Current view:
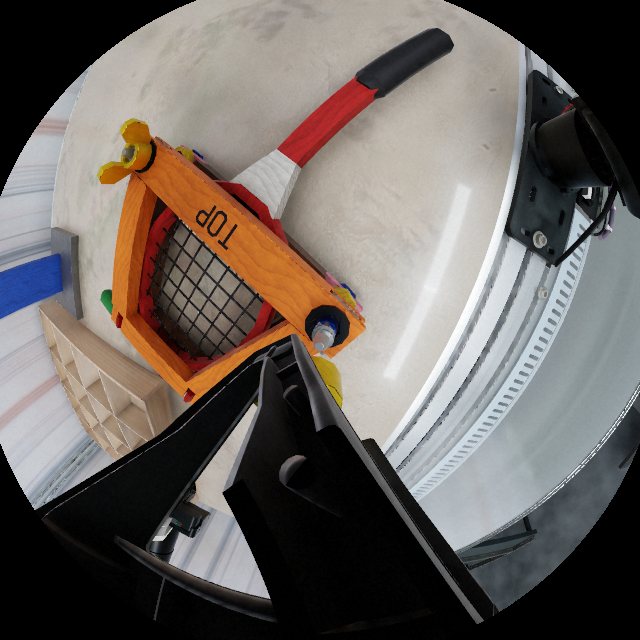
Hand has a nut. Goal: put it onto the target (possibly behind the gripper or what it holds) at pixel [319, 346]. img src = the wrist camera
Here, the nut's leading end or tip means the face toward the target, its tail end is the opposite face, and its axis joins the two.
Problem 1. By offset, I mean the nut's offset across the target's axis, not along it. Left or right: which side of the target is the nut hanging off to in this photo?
right

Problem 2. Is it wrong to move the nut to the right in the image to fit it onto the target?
Yes

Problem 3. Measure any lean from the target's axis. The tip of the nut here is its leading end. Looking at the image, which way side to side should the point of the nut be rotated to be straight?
Right

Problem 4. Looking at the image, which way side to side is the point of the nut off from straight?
Left
